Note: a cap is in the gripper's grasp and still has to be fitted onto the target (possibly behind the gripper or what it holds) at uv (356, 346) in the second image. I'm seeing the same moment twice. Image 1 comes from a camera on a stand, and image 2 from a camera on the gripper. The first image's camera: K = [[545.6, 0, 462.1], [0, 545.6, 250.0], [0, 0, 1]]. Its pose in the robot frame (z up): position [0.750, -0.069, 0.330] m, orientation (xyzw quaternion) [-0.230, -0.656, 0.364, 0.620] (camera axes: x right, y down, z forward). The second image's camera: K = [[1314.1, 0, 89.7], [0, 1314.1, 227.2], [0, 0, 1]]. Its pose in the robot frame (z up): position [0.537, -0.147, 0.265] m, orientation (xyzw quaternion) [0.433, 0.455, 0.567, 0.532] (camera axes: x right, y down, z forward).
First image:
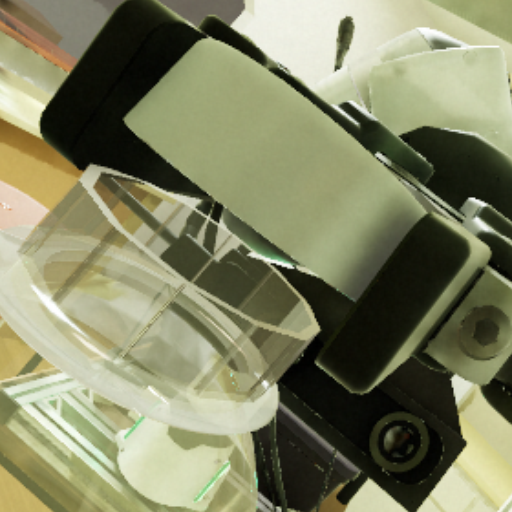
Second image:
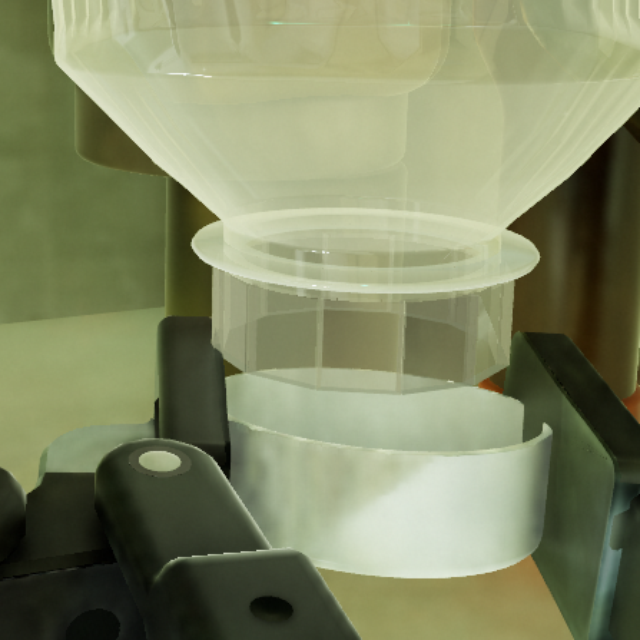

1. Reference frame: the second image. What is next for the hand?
Tilt the cap's tail end 6° away from the viewer, pivoting on its leading end. Shift the cap 2.2 mm to the left and 1.6 mm away from the viewer. Then push it straight on.
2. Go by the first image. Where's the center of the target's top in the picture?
(214, 252)
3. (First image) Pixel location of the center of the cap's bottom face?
(264, 225)
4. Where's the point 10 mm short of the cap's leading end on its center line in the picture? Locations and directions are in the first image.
(312, 169)
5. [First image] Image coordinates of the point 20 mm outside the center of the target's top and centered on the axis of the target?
(313, 137)
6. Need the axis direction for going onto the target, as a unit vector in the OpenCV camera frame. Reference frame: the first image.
[-0.65, 0.76, -0.03]
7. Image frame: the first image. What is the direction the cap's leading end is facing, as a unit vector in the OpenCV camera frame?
[-0.61, 0.78, -0.14]
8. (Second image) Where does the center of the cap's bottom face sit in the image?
(373, 405)
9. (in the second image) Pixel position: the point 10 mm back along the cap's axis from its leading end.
(367, 487)
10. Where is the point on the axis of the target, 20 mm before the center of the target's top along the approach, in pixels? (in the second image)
(350, 503)
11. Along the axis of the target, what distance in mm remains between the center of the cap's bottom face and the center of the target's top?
6.6 mm
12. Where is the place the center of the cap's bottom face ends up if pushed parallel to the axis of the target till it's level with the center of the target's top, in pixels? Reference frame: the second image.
(375, 351)
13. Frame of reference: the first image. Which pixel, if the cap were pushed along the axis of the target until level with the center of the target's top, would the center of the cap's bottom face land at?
(231, 263)
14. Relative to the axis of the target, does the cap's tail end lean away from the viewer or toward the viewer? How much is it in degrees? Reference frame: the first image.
6° away
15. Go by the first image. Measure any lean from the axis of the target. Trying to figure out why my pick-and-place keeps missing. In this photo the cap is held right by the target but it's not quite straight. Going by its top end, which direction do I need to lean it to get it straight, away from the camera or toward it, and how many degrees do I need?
Toward the camera, 6°
